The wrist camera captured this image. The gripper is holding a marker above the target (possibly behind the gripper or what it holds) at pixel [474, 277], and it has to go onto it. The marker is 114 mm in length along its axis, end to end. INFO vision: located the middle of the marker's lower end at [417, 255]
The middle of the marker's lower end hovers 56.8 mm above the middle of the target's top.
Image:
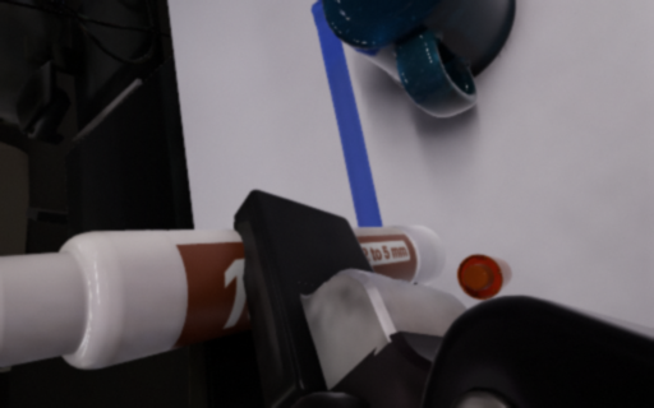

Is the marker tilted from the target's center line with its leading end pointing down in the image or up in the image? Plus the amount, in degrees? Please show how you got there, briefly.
Leading end at [417, 255]
50 mm back along its center line: [302, 270]
If it were straight, that would be at [306, 264]
The difference has a component of 5.2 px down in the image
At about 4.98 px/mm, that's 5.2 / 4.98 = 1.0 mm
Its tail end leans asin(1.0 / 50) = 1° that way, so its leading end points up in the image
Answer: 1° up

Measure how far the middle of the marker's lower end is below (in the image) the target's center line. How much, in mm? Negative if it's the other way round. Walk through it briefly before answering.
Leading end at [417, 255], target at [474, 277]
Gap along the axis ≈ 56.8 mm
Pushed straight on, it lands at [480, 250]
Its miss has a component of 26.4 px up in the image
Scale that way ≈ 2.51 px/mm
Offset = 26.4 / 2.51 = 10.5 mm
Answer: -10.5

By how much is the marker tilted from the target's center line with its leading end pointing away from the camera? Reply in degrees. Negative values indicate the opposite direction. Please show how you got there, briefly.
Leading end at [417, 255]
50 mm back along its center line: [302, 270]
If it were straight, that would be at [306, 264]
The difference has a component of 5.0 px away from the camera
At about 3.7 px/mm, that's 5.0 / 3.7 = 1.4 mm
Its tail end leans asin(1.4 / 50) = 2° that way, so its leading end points towards the camera
Answer: -2

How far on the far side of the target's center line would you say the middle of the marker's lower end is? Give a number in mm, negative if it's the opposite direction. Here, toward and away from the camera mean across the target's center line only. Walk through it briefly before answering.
Leading end at [417, 255], target at [474, 277]
Gap along the axis ≈ 56.8 mm
Pushed straight on, it lands at [480, 250]
Its miss has a component of 11.6 px towards the camera
Scale that way ≈ 2.45 px/mm
Offset = 11.6 / 2.45 = 4.7 mm
Answer: -4.7
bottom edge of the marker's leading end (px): [423, 285]
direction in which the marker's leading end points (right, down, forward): [0.64, 0.04, 0.77]
